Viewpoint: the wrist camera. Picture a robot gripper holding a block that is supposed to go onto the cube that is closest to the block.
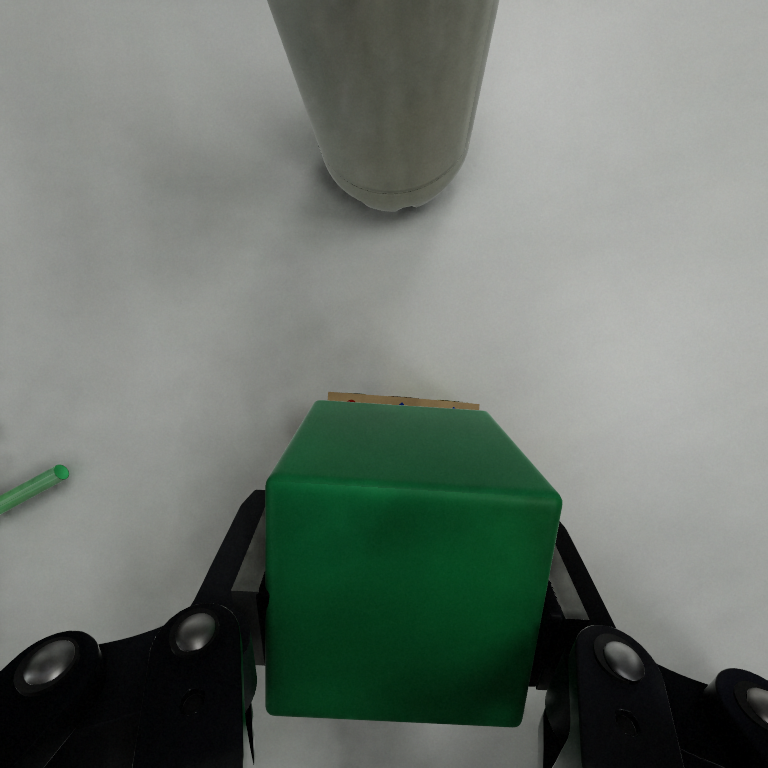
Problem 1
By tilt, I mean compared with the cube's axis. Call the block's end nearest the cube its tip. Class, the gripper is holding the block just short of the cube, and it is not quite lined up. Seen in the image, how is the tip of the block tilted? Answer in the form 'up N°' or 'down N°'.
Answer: up 17°
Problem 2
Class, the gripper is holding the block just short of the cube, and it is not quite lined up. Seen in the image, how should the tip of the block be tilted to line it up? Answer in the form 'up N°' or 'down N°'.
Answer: down 17°
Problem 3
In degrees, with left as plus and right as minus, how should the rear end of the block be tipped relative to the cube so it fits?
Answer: +4°
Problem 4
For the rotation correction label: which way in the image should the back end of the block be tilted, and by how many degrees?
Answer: Left, 4°
